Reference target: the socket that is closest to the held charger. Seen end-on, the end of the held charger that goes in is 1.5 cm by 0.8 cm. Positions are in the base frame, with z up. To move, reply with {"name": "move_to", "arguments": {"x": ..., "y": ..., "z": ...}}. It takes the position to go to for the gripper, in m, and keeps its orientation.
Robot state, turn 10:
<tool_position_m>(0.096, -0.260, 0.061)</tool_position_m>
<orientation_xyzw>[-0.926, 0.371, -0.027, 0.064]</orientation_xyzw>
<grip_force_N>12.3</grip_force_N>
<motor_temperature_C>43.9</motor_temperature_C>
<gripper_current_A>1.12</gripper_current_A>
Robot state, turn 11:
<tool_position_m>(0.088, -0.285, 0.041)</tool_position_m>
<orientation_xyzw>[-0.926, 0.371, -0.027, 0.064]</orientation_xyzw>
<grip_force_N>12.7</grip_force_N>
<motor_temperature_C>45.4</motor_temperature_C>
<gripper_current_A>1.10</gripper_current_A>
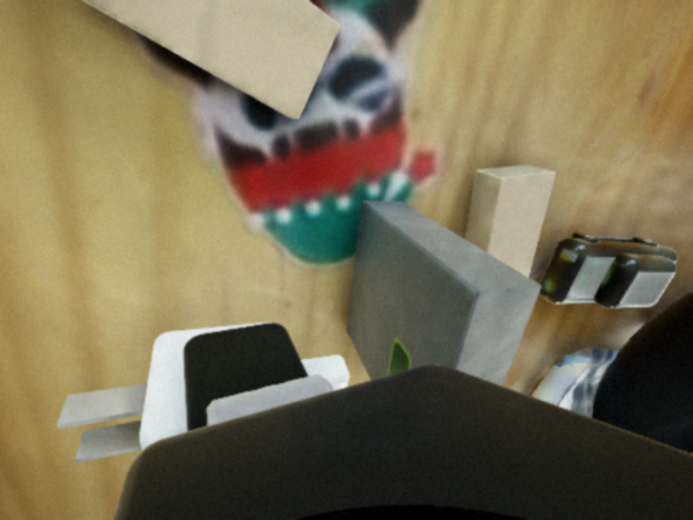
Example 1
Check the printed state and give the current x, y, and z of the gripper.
(0.088, -0.285, 0.041)
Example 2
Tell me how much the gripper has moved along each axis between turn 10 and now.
(-0.008, -0.025, -0.020)
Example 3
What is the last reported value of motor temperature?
45.4 C
